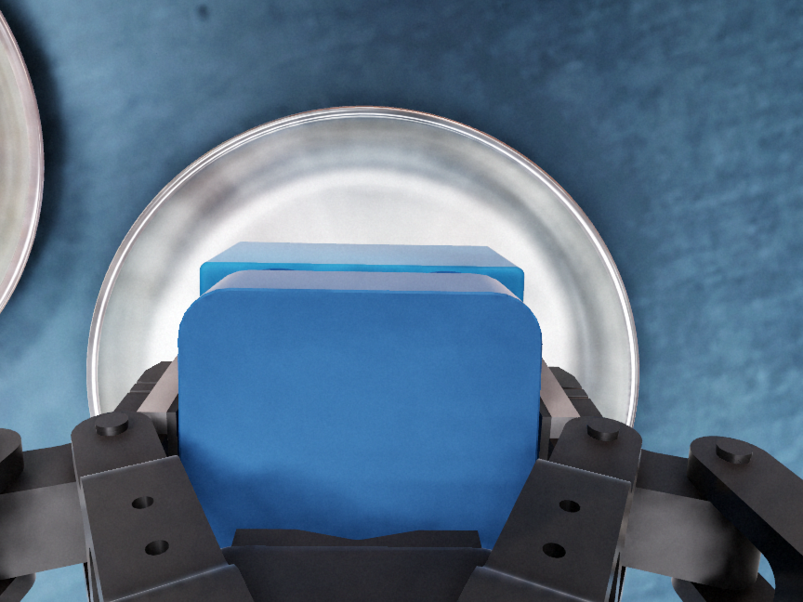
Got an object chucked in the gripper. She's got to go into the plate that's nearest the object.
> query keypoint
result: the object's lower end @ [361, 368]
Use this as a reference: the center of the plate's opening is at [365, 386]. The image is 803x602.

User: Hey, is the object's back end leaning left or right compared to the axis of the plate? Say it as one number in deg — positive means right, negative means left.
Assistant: 0
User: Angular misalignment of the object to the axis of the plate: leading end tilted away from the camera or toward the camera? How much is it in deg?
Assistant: Away, 1°
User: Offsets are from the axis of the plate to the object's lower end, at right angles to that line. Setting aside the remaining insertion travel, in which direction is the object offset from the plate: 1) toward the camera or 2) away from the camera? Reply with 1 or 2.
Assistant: 1
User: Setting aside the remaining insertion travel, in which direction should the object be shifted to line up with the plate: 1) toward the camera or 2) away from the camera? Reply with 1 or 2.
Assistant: 2
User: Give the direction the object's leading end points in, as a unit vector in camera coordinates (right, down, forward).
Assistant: [-0.02, -0.12, 0.99]
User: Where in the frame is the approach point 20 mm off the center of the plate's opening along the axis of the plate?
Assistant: [364, 416]
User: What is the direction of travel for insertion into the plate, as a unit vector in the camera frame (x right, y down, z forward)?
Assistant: [-0.01, -0.13, 0.99]
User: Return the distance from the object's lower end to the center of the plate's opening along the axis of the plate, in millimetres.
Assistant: 3.2 mm
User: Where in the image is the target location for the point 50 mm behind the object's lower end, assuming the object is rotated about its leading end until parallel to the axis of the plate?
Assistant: [357, 456]
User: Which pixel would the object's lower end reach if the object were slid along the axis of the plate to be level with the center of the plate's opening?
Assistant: [361, 364]
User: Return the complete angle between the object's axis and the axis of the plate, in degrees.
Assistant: 1°
